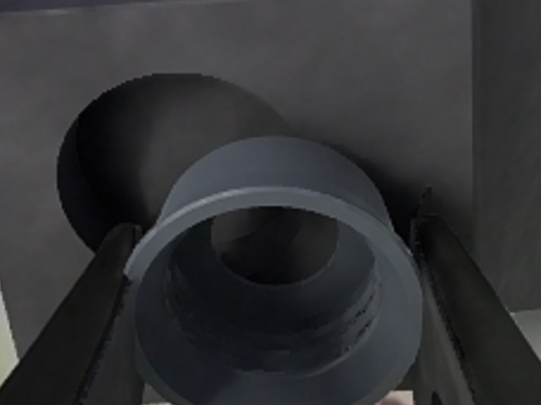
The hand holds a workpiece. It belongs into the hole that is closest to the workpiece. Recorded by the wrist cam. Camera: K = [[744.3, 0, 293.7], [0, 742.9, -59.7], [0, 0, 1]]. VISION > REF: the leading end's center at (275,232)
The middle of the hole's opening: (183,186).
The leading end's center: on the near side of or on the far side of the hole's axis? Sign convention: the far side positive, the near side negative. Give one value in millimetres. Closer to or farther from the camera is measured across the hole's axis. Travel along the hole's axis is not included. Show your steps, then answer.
Leading end at (275,232), hole at (183,186)
Gap along the axis ≈ 1.3 mm
Pushed straight in, it lands at (275,225)
Its miss has a component of 27.1 px to the far side
Scale that way ≈ 6.18 px/mm
Offset = 27.1 / 6.18 = 4.4 mm
=> 4.4
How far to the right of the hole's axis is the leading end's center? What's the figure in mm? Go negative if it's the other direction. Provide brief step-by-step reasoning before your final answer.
Leading end at (275,232), hole at (183,186)
Gap along the axis ≈ 1.3 mm
Pushed straight in, it lands at (275,225)
Its miss has a component of 96.4 px right
Scale that way ≈ 7.37 px/mm
Offset = 96.4 / 7.37 = 13.1 mm
=> 13.1
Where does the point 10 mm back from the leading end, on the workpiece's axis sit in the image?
(273,287)
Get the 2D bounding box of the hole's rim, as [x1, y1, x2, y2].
[57, 72, 311, 289]
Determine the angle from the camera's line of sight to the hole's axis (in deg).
37
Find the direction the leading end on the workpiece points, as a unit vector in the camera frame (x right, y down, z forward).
[0.00, -0.30, 0.95]
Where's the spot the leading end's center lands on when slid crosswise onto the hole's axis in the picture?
(182,192)
